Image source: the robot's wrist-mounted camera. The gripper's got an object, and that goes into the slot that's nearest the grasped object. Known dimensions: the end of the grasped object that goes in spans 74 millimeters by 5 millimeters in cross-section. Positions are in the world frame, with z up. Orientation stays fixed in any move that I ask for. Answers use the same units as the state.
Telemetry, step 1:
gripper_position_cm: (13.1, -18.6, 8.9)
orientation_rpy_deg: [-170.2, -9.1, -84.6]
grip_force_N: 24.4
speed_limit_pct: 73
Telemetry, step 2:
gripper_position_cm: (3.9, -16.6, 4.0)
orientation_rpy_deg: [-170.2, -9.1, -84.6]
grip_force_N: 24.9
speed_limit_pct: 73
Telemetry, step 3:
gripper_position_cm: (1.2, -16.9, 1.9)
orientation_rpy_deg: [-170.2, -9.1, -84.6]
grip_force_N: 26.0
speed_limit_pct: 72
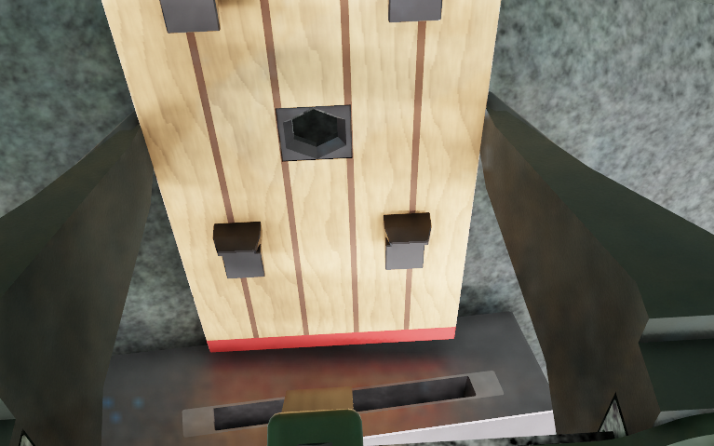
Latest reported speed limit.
72%
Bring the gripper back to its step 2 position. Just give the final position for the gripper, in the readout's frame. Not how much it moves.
(3.9, -16.6, 4.0)
